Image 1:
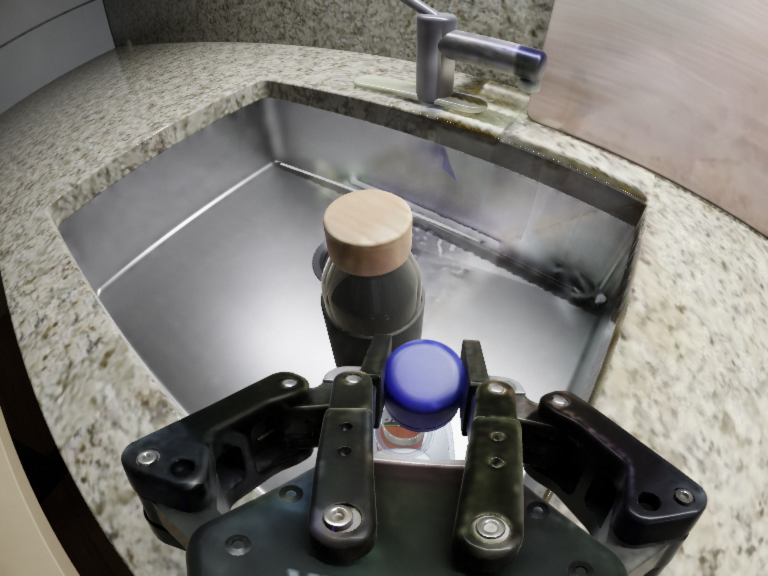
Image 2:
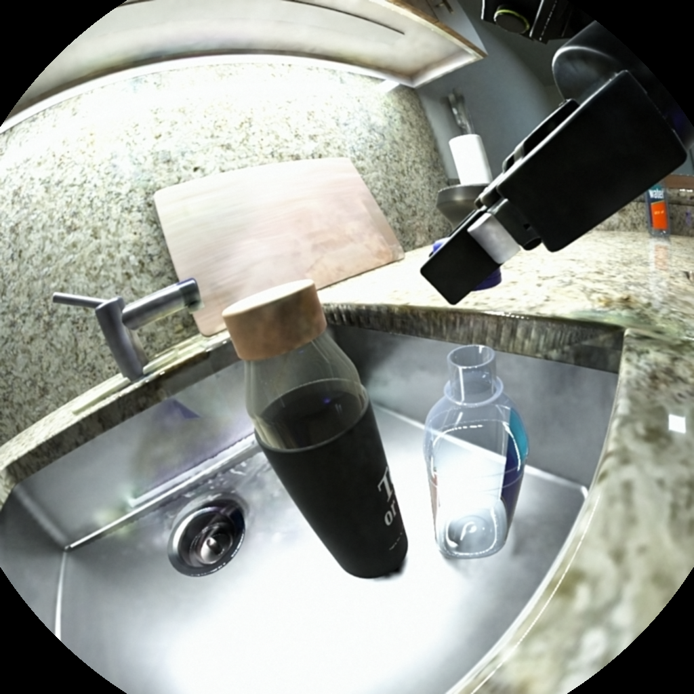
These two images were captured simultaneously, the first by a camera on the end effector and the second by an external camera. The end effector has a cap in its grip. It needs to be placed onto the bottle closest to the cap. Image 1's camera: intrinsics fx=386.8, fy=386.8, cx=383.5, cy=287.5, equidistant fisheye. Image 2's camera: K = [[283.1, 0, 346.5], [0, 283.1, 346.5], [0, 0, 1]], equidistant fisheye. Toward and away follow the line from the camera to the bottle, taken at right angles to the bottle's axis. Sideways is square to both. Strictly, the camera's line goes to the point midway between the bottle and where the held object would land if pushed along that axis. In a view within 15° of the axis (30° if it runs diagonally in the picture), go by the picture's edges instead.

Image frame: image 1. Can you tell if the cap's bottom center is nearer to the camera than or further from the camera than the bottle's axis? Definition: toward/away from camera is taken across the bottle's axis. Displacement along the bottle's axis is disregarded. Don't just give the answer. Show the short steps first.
Image 1: bottom at [422, 396], bottle at [404, 417]
Image 2: bottom at [470, 283], bottle at [471, 355]
Let g be the gap along the axis, d the offset away from image 1's camera, and s the offset to the right in image 1
s ≈ 6.5 mm
In image 1 it looks 9.2 mm out along the axis: 0.36 g + 0.93 d - 0.04 s = 9.2
In image 2 it looks 34.2 mm out along the axis: 0.89 g + 0.03 d + 0.46 s = 34.2
Solving: g = 35.2 mm, d = -3.4 mm
Answer: nearer
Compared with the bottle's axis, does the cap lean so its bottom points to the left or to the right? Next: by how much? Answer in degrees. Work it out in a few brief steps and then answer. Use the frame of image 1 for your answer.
Bottom at [422, 396]
20 mm back along its center line: [424, 374]
If it were straight, that would be at [425, 373]
The difference has a component of 1.2 px to the left
At about 2.78 px/mm, that's 1.2 / 2.78 = 0.4 mm
Its tail end leans asin(0.4 / 20) = 1° that way, so its bottom points to the right
Answer: right, 1°
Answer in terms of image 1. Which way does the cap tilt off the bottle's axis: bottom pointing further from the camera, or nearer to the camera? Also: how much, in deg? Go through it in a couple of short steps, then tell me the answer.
Bottom at [422, 396]
20 mm back along its center line: [424, 374]
If it were straight, that would be at [425, 373]
The difference has a component of 0.9 px nearer to the camera
At about 2.45 px/mm, that's 0.9 / 2.45 = 0.4 mm
Its tail end leans asin(0.4 / 20) = 1° that way, so its bottom points further from the camera
Answer: further, 1°
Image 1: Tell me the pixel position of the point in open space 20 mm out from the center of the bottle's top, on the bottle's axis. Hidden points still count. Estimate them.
[405, 401]
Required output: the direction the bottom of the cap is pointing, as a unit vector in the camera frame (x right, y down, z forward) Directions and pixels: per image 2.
[0.26, 0.89, 0.38]
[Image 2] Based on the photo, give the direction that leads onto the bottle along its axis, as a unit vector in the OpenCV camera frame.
[0.26, 0.90, 0.36]
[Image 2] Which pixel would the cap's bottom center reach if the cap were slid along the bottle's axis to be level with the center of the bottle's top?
[478, 349]
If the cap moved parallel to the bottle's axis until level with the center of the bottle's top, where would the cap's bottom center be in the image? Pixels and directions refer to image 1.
[417, 425]
